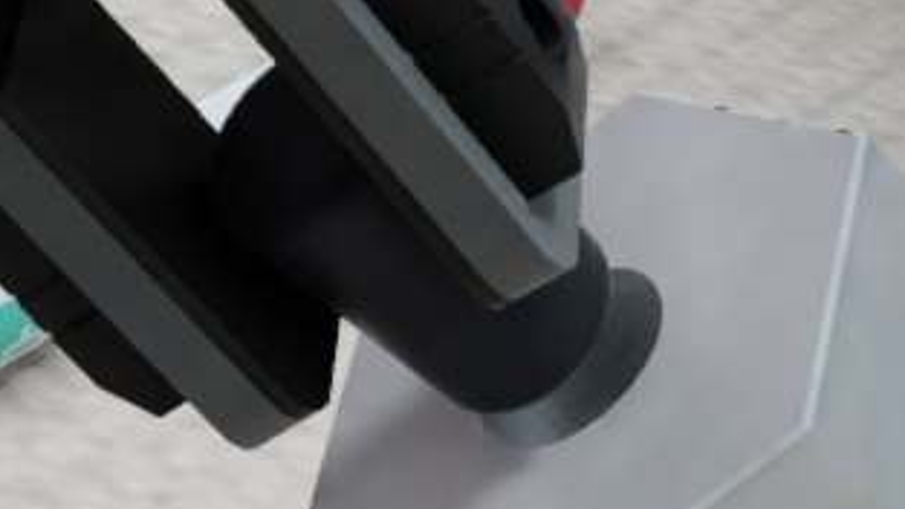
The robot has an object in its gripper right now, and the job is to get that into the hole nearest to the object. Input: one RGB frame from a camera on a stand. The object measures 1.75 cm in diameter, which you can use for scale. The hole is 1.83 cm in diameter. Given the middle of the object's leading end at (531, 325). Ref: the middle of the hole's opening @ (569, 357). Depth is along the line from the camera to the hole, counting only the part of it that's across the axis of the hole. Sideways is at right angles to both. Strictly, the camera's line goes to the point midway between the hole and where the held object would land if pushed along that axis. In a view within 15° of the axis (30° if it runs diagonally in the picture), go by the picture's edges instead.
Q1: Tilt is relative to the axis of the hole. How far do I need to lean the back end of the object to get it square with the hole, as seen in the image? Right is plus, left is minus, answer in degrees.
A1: 5°

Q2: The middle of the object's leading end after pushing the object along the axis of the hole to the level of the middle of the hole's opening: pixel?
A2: (566, 361)

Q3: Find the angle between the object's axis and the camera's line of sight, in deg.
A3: 48°

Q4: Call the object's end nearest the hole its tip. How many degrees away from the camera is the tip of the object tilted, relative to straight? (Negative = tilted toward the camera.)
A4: 8°

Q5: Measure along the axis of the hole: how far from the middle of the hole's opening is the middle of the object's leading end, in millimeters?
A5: 5 mm

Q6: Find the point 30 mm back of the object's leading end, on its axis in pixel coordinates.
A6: (301, 143)

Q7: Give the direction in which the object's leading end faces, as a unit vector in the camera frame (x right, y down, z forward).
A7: [0.59, 0.46, 0.67]

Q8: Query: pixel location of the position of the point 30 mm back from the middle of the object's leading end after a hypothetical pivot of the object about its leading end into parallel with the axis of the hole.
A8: (303, 94)

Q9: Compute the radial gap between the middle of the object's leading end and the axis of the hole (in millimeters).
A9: 0 mm
